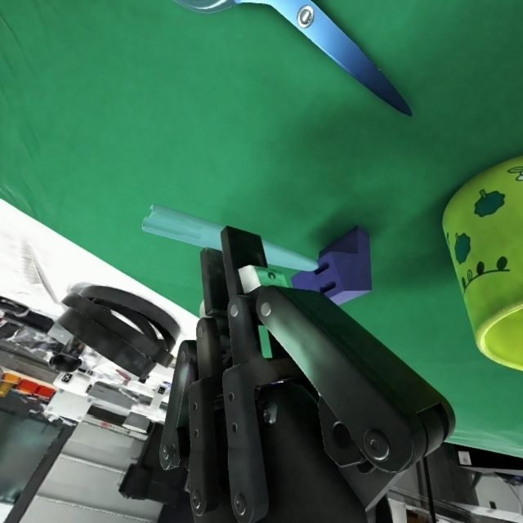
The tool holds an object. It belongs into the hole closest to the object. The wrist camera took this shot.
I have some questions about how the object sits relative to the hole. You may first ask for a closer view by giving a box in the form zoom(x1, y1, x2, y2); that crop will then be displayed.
zoom(250, 210, 350, 310)
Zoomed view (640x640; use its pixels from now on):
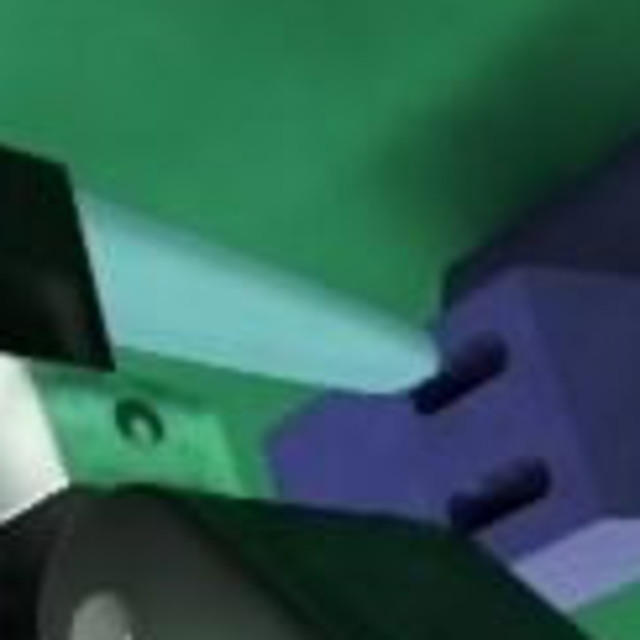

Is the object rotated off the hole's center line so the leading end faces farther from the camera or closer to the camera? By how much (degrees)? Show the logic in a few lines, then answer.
If it were straight, the object would be seen about 44° from end-on
It's seen about 42° from end-on
Its tail end leans 44 - 42 = 2° closer to the camera, so its leading end points farther from the camera
=> 2° farther

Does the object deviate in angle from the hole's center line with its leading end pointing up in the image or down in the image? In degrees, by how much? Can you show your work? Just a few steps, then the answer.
Leading end at (426, 370)
30 mm back along its center line: (224, 309)
If it were straight, that would be at (210, 358)
The difference has a component of 49.9 px up in the image
At about 10.21 px/mm, that's 49.9 / 10.21 = 4.9 mm
Its tail end leans asin(4.9 / 30) = 9° that way, so its leading end points down in the image
=> 9° down

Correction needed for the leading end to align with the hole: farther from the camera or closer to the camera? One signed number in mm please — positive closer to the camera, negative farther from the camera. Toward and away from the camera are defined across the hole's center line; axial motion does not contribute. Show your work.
Leading end at (426, 370), hole at (457, 374)
Gap along the axis ≈ 4.0 mm
Pushed straight in, it lands at (452, 371)
Its miss has a component of 4.9 px farther from the camera
Scale that way ≈ 6.84 px/mm
Offset = 4.9 / 6.84 = 0.7 mm
=> 0.7

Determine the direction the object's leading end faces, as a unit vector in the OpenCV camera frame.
[0.78, 0.21, 0.59]
